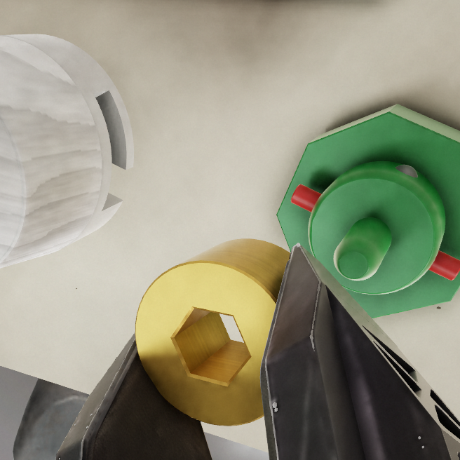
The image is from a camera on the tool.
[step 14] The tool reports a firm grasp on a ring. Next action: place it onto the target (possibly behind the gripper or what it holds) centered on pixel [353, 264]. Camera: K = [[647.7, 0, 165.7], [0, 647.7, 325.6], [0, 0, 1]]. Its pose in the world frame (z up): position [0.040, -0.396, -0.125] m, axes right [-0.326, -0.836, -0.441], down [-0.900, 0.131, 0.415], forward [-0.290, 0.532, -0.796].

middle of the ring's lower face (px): (250, 313)
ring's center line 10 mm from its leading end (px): (227, 332)
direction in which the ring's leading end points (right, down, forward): [0.46, -0.30, 0.83]
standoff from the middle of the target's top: 26.0 mm
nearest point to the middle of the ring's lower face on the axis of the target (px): (319, 319)
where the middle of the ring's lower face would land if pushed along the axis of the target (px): (294, 262)

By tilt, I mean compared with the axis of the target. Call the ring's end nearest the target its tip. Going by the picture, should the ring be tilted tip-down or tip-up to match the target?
tip-up

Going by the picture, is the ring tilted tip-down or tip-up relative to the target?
tip-down

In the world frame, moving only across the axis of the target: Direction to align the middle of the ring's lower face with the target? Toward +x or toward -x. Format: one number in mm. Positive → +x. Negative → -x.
-2.8

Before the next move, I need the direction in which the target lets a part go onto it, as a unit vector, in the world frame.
[0.00, 0.00, -1.00]

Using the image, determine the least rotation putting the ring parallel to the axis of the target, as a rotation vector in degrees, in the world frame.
[-1, -7, 0]
